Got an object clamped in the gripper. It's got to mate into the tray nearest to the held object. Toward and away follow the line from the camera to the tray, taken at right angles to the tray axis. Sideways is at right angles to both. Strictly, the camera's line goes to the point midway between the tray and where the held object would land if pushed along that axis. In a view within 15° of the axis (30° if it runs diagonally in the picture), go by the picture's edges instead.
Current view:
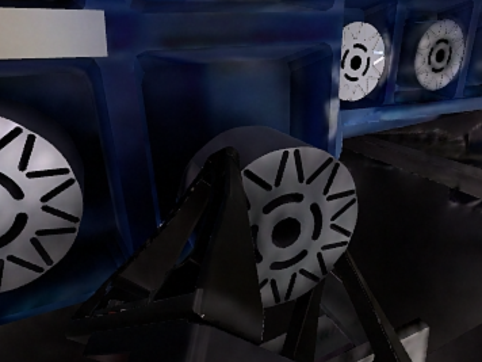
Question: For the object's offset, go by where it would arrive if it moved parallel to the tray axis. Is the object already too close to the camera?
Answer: No
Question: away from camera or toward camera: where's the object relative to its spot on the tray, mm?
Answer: away from camera, 12 mm
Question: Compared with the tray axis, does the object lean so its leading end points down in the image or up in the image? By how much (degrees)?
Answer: up, 1 degree
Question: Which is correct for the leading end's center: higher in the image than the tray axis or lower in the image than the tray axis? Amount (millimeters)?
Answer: lower, 16 mm
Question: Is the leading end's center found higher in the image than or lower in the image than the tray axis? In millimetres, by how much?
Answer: lower, 16 mm
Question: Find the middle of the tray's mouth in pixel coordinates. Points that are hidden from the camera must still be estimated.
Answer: (247, 158)
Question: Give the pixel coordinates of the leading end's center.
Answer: (246, 195)
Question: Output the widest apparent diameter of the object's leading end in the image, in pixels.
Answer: 143 px
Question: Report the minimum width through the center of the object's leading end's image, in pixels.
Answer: 118 px
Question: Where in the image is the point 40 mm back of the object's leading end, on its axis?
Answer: (285, 232)
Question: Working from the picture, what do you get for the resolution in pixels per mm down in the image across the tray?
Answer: 1.9
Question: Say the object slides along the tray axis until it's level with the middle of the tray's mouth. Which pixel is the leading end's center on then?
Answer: (244, 193)
